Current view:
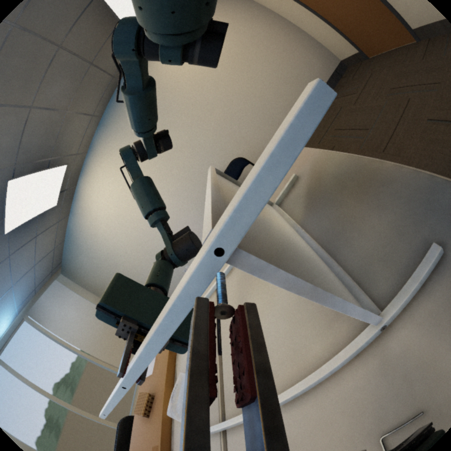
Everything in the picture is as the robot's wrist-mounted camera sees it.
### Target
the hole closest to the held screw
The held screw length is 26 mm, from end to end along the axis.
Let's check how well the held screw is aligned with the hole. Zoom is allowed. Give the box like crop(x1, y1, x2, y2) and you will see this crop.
crop(150, 220, 270, 340)
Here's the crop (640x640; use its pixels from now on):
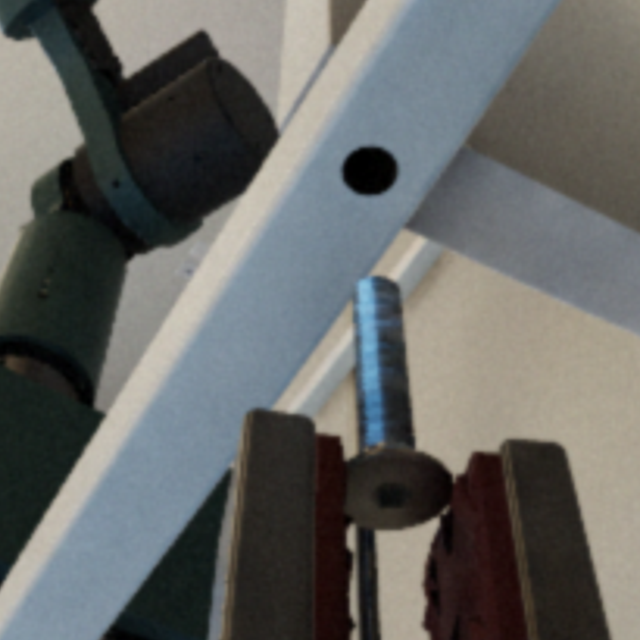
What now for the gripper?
Tilt the held screw's back end 6° to the near side, pivoting on its leading end. Move the held screw 3 mm to the near side. Then push it straight in.
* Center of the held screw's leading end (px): (376, 290)
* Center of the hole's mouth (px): (370, 171)
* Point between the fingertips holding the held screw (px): (386, 501)
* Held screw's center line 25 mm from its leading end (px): (390, 488)
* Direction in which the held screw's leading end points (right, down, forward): [-0.06, -0.46, 0.89]
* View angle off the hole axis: 29°
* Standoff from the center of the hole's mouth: 20 mm
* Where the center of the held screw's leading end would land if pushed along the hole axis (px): (367, 191)
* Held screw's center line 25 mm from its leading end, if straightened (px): (392, 466)
